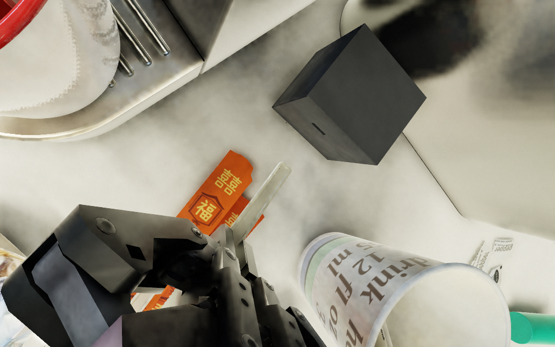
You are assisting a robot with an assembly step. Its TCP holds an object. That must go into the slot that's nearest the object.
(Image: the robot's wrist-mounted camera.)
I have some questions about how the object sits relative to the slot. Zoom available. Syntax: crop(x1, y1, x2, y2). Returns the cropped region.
crop(210, 90, 340, 220)
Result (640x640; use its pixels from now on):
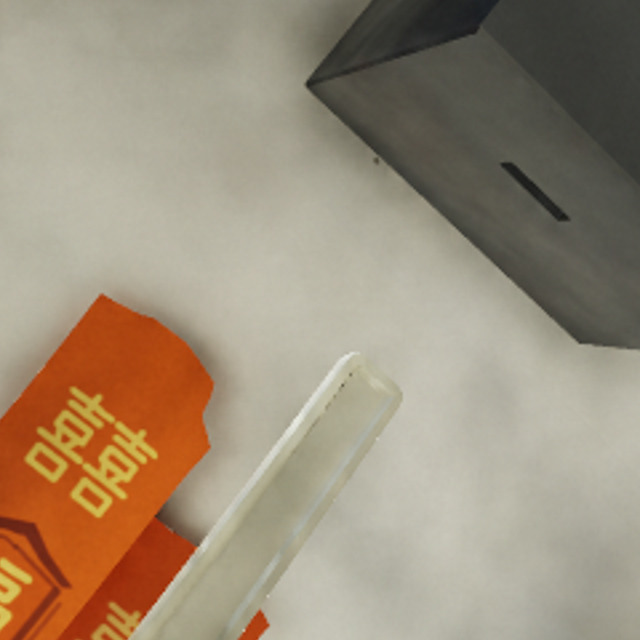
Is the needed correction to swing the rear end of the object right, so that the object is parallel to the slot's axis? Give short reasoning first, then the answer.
Leading end at (377, 372)
30 mm back along its center line: (242, 558)
If it were straight, that would be at (232, 557)
The difference has a component of 8.0 px right
At about 8.07 px/mm, that's 8.0 / 8.07 = 1.0 mm
Its rear end leans asin(1.0 / 30) = 2° that way, so its leading end points left
Answer: No
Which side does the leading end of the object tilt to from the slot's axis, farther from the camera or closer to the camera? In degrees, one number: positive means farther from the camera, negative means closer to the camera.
11
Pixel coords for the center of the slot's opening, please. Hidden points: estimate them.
(535, 191)
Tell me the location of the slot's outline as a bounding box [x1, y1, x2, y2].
[498, 161, 572, 220]
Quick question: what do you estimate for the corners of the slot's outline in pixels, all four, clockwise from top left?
(498, 163), (511, 161), (572, 220), (557, 220)
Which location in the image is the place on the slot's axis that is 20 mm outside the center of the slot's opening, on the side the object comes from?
(443, 309)
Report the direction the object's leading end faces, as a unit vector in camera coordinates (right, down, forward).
[0.56, -0.77, 0.32]
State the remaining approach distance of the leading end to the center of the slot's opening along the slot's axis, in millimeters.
31.9 mm
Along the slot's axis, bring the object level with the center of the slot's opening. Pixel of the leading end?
(525, 182)
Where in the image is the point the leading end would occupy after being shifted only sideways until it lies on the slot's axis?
(387, 380)
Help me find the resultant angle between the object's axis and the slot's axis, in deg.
11 degrees
